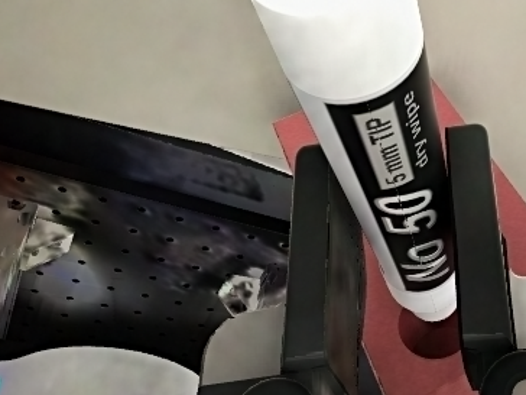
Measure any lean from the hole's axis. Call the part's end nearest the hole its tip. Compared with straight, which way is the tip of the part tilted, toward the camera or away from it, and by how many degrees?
Away from the camera, 11°
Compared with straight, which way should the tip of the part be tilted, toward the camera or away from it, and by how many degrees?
Toward the camera, 11°
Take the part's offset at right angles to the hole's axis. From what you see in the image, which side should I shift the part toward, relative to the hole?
The left
